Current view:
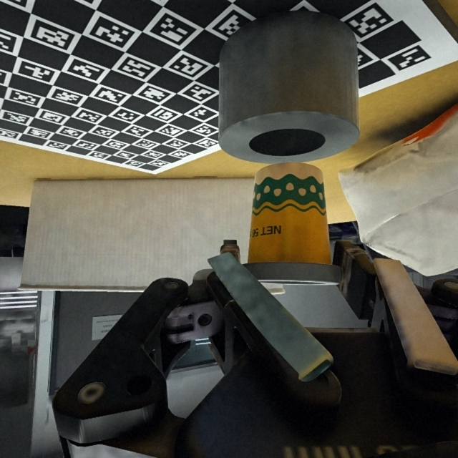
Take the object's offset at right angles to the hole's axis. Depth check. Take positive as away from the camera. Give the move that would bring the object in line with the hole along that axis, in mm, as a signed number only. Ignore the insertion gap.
-6.0
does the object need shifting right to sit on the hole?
no
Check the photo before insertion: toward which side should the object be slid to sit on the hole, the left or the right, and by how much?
The left, 0.8 mm
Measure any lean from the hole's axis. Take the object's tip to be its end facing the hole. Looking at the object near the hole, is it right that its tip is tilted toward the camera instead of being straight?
No
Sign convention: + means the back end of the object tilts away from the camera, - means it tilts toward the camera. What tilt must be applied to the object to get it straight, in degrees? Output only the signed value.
+6
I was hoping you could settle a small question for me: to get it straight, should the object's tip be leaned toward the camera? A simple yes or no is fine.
Yes
